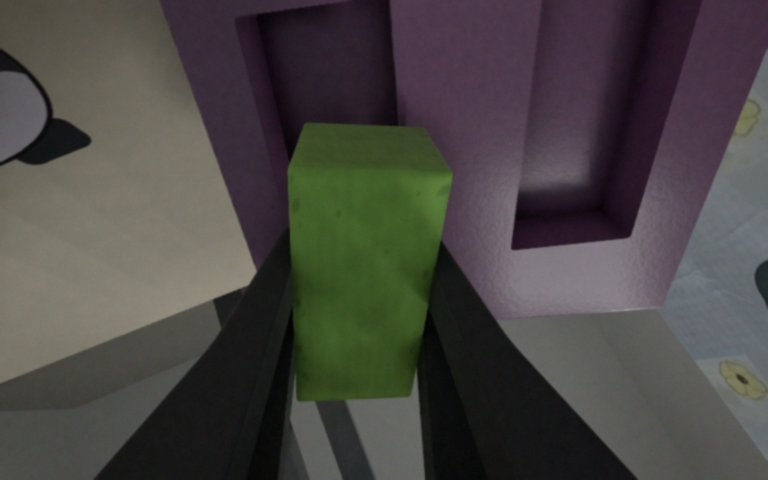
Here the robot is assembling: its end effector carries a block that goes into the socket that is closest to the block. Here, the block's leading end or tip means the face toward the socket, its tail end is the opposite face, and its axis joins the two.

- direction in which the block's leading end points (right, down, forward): [-0.08, -0.53, 0.84]
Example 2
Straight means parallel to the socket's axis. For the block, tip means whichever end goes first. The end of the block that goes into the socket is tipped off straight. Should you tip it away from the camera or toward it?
toward
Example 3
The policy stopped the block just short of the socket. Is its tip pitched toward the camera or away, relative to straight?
Its tip is pitched away from the camera.
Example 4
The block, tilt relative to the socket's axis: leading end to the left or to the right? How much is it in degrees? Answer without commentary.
4° left
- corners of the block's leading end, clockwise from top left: [299, 118], [425, 126], [398, 322], [306, 322]
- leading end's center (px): [357, 238]
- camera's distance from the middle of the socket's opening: 9.8 cm
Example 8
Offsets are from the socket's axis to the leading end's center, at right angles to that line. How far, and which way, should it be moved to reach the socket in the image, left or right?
9 mm left
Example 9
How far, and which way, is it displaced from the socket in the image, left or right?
9 mm right
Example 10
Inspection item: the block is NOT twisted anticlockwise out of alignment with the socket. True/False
True
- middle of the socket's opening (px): [334, 158]
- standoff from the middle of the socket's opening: 7 mm
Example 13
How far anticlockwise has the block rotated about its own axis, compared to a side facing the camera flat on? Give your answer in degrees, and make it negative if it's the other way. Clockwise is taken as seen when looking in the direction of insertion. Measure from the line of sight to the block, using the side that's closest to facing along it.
-5
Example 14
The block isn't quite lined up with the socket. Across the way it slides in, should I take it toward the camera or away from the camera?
toward
